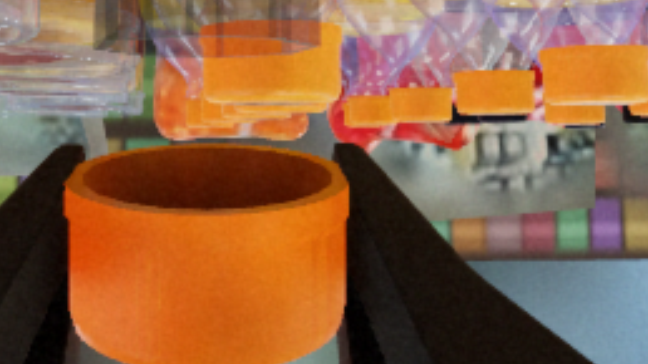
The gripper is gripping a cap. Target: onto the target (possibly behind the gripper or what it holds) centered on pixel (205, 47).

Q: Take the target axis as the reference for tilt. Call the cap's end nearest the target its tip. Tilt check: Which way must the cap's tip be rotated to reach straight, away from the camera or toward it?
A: The tip must be rotated 12° away from the camera.
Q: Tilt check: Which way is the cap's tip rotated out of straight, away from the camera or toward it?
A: The tip is rotated 12° toward the camera.
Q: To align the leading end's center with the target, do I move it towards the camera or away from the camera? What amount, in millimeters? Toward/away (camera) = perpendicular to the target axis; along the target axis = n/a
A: Can't tell exactly from this view: somewhere between 6.0 mm towards and 6.0 mm away. A closer look or another angle would help.
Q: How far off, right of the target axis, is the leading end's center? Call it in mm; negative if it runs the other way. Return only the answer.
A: 0.4
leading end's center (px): (208, 174)
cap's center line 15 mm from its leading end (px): (207, 309)
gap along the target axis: 14.0 mm
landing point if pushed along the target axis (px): (208, 47)
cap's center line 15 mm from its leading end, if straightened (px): (207, 317)
